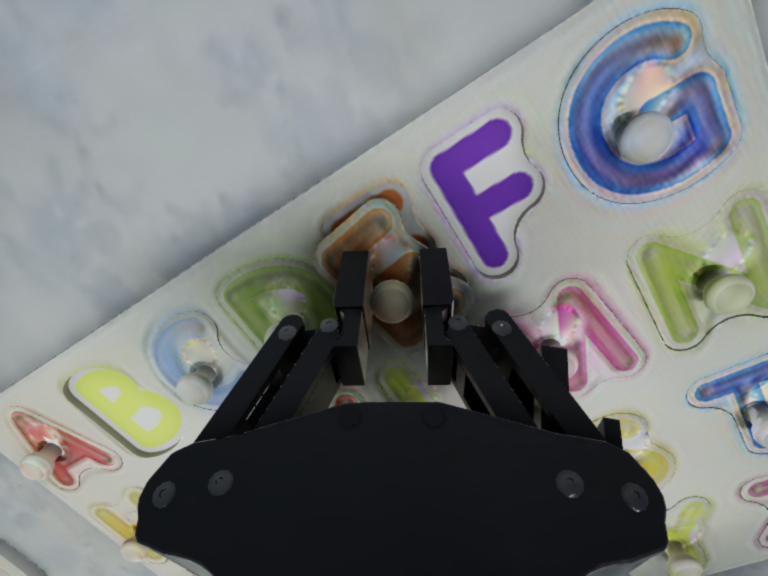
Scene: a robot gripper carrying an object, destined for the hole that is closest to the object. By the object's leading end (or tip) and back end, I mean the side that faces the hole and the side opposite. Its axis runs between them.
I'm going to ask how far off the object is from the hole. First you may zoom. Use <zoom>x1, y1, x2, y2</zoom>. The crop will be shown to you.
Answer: <zoom>220, 160, 510, 450</zoom>
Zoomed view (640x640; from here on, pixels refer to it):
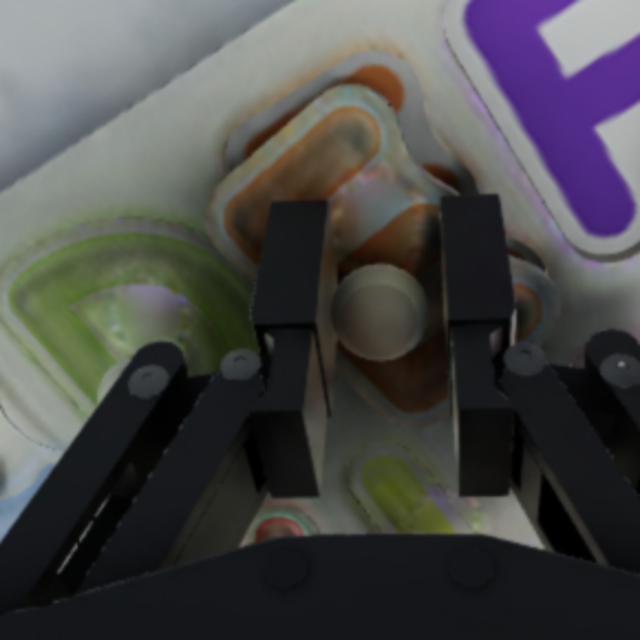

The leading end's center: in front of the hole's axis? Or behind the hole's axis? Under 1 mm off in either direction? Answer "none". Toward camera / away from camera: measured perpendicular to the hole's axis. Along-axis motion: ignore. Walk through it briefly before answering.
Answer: Leading end at [384, 259], hole at [386, 224]
Gap along the axis ≈ 6.1 mm
Pushed straight in, it lands at [386, 242]
Its miss has a component of 18.3 px away from the viewer
Scale that way ≈ 6.45 px/mm
Offset = 18.3 / 6.45 = 2.8 mm
Answer: behind

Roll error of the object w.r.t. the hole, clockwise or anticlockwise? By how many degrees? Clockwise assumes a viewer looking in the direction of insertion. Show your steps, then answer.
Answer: Across its leading end, its midline runs from [268, 137] to [492, 374]
Matched to the hole, that would run from [287, 122] to [473, 387]
So it's rolled about 8° anticlockwise
Answer: anticlockwise, 8°

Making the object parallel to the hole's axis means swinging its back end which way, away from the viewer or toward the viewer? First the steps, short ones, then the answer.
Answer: If it were straight, the object would be seen about 24° from end-on
It's seen about 17° from end-on
Its back end leans 24 - 17 = 7° toward the viewer, so its leading end points away from the viewer
Answer: away

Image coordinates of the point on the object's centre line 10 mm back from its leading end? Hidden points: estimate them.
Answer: [381, 282]

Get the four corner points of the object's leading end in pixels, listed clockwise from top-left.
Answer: [189, 211], [352, 58], [577, 307], [412, 437]

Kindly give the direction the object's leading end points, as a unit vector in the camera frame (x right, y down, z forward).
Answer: [0.06, -0.32, 0.95]

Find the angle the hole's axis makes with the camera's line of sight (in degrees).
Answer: 22°
